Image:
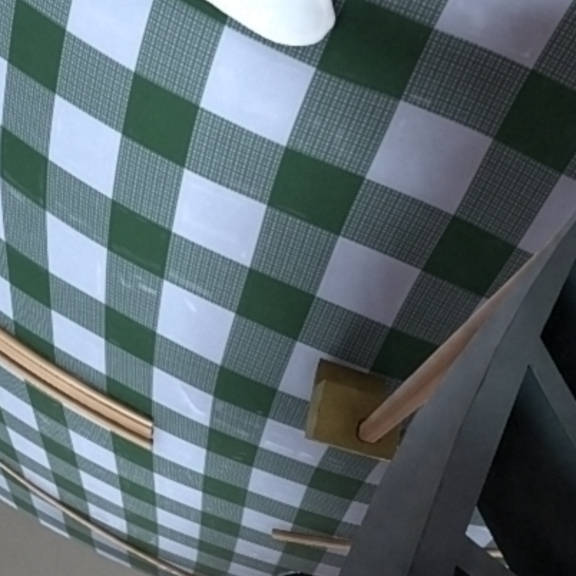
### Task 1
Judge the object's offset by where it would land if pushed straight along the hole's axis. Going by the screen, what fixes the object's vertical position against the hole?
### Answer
Bring it higher
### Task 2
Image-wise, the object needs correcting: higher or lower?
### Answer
Higher
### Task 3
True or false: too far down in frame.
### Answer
True
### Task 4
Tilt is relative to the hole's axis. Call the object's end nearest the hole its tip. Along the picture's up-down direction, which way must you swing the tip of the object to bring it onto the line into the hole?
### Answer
Upward
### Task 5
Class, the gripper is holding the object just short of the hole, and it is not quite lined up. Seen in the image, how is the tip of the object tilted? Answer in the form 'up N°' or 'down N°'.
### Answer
down 11°
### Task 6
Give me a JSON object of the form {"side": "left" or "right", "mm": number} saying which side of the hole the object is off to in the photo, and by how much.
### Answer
{"side": "left", "mm": 1.2}
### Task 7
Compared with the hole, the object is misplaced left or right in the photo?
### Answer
Left
